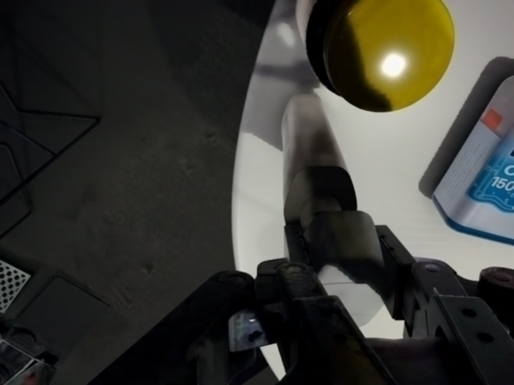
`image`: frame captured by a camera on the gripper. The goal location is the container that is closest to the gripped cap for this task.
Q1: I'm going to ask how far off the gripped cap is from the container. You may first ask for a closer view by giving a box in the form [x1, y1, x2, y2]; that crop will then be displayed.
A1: [260, 190, 410, 340]
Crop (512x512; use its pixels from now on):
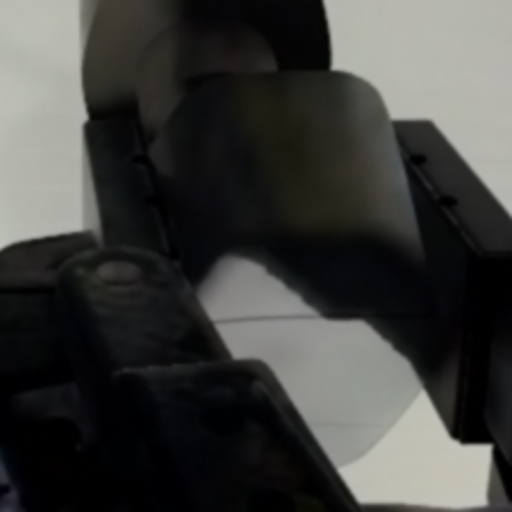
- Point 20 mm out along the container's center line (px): [239, 245]
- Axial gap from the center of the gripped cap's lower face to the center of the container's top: 6 mm
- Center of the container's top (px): [218, 133]
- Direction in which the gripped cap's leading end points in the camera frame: [-0.01, -0.68, 0.73]
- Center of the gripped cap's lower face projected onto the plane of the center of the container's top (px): [256, 170]
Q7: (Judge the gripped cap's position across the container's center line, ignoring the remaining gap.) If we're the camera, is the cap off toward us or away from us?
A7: away from us
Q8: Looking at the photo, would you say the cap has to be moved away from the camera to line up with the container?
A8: No
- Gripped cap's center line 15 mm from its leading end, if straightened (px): [283, 293]
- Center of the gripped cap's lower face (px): [263, 204]
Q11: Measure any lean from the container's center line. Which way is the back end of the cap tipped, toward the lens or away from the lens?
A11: Away from the lens
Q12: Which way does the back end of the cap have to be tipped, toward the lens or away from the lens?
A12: Toward the lens
